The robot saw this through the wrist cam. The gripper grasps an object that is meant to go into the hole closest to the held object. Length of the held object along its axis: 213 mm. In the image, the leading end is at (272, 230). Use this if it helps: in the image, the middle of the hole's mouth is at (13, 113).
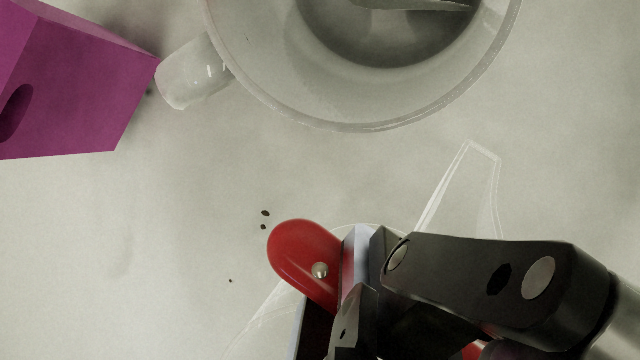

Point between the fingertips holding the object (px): (354, 279)
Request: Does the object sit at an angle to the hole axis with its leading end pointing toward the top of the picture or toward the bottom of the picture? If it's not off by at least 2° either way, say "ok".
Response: Up
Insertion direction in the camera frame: [-0.87, -0.49, 0.02]
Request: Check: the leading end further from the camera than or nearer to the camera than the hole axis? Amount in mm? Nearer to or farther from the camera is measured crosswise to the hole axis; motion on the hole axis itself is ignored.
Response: 3 mm nearer
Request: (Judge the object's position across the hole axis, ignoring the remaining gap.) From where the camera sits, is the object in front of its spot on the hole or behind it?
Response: in front
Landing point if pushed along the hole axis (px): (22, 89)
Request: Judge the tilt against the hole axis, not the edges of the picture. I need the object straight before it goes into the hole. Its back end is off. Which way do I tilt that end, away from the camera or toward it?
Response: Away from the camera.
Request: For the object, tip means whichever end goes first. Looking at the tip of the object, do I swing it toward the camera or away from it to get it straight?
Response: Toward
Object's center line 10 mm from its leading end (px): (301, 251)
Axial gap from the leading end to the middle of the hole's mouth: 80 mm
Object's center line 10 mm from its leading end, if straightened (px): (303, 248)
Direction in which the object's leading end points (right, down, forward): [-0.81, -0.58, 0.08]
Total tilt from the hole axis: 7°
